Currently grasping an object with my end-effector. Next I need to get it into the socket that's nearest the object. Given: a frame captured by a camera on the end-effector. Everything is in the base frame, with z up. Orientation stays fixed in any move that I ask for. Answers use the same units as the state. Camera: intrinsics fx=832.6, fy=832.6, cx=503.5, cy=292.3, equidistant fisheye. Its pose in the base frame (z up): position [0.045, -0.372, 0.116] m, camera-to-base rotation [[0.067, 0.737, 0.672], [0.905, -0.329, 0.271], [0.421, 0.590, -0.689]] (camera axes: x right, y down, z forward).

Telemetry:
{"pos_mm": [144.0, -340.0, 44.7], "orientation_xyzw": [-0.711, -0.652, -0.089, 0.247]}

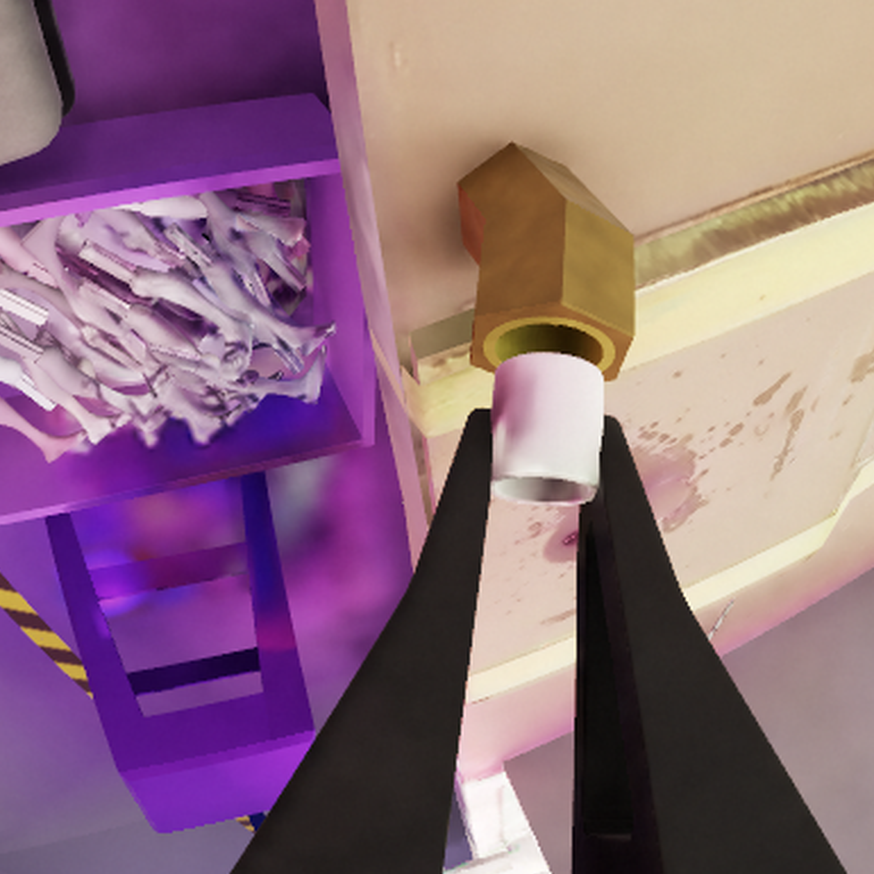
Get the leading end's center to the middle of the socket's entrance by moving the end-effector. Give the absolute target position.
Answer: [150.3, -335.3, 35.2]
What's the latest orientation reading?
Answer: [-0.711, -0.652, -0.089, 0.247]
